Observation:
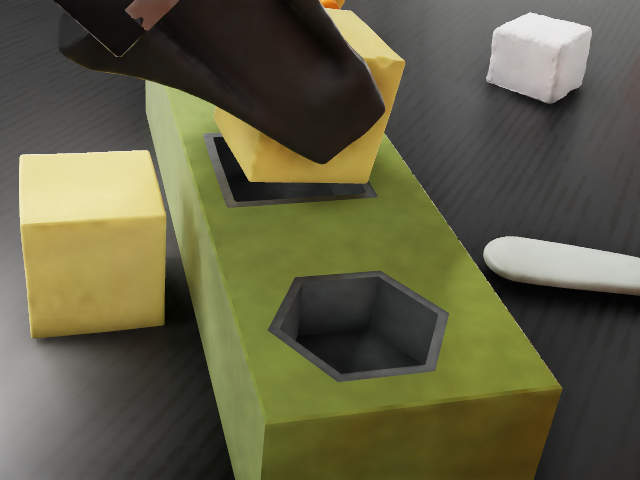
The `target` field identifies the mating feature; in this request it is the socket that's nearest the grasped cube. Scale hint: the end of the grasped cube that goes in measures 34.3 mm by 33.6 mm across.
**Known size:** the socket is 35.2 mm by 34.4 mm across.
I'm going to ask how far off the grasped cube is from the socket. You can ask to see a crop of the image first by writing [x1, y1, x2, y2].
[160, 40, 430, 310]
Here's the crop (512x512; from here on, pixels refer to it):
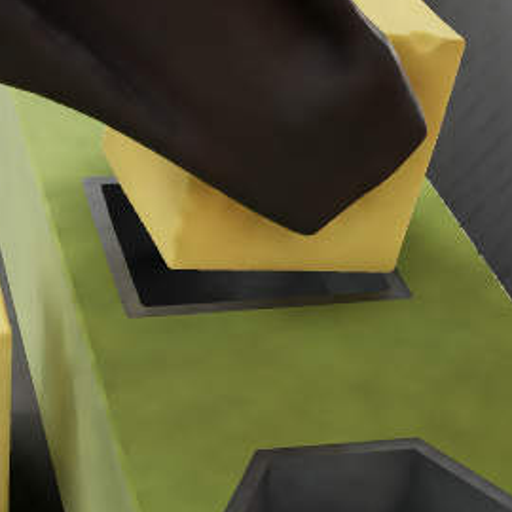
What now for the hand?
Tilt the grasped cube's top 8° left, pivoting on its leading end. Twist it 6° clockwise, as seen from its top. Then slide it straight in.
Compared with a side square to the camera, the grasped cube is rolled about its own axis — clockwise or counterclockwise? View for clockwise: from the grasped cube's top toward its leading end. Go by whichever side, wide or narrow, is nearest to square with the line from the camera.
counterclockwise
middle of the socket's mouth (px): x=239, y=236
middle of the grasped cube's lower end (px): x=243, y=210
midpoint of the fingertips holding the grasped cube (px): x=325, y=121
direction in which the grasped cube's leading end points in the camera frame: [-0.24, 0.83, 0.51]
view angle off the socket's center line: 62°
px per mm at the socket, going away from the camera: 3.4
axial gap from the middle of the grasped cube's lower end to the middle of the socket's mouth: 4 mm
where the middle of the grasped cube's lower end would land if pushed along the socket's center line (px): x=241, y=236
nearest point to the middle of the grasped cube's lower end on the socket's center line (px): x=241, y=210
